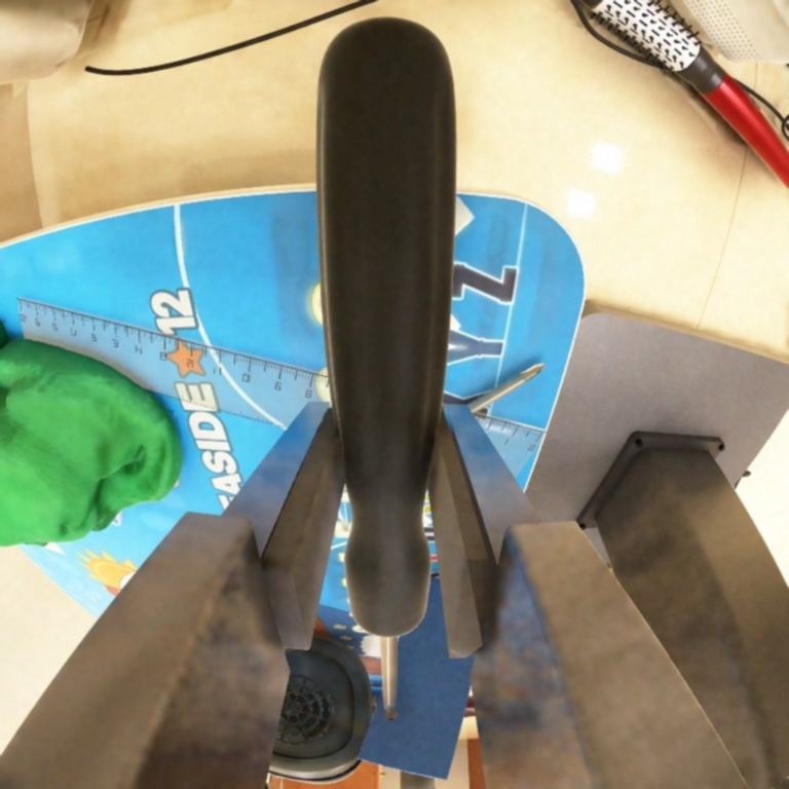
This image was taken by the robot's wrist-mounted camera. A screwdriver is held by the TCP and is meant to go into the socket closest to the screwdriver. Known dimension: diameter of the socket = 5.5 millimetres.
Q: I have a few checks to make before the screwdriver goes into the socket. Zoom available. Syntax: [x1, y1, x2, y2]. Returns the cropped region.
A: [330, 650, 440, 760]
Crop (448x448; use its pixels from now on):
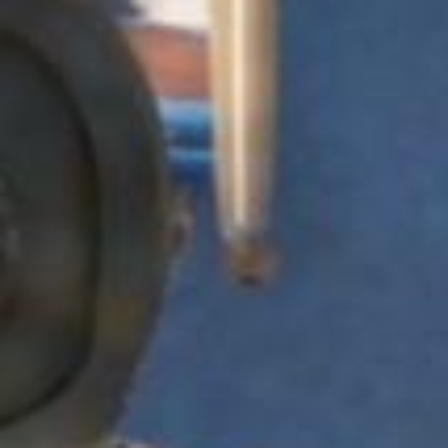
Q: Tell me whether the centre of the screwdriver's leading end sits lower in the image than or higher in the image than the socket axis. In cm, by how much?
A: lower, 0.16 cm
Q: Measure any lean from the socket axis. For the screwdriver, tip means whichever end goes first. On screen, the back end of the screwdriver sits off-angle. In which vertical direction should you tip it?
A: Down
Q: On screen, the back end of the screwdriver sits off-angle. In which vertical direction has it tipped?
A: Up
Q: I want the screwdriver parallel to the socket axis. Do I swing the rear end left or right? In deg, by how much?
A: right, 1°
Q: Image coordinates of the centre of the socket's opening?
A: [249, 261]
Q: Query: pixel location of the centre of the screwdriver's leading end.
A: [245, 244]
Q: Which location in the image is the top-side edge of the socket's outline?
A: [250, 238]
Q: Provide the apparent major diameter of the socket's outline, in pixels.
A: 51 px
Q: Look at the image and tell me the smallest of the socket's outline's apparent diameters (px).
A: 45 px
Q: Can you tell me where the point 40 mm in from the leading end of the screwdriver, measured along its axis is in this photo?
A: [243, 72]
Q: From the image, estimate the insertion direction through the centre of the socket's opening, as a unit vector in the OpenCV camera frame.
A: [-0.02, 0.81, 0.59]
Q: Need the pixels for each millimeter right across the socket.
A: 9.4
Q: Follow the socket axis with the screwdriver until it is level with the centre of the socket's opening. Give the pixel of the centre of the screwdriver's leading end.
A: [244, 274]
